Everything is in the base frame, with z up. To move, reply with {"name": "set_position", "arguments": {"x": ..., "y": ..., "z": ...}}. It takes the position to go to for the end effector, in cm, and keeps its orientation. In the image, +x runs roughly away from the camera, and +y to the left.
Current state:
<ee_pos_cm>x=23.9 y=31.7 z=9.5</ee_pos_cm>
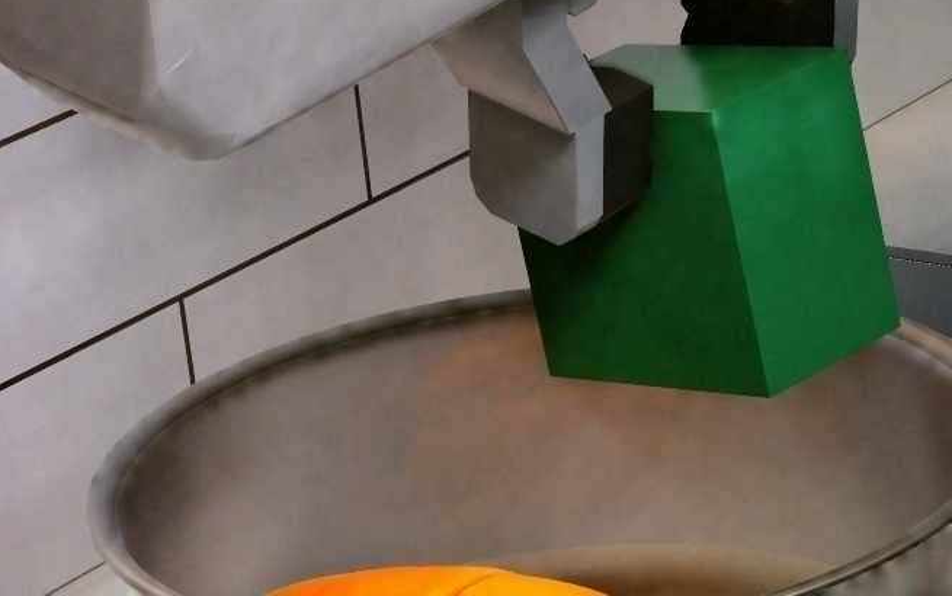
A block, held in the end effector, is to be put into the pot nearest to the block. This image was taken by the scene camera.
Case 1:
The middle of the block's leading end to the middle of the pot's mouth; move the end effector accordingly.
{"name": "set_position", "arguments": {"x": 24.4, "y": 34.1, "z": 8.3}}
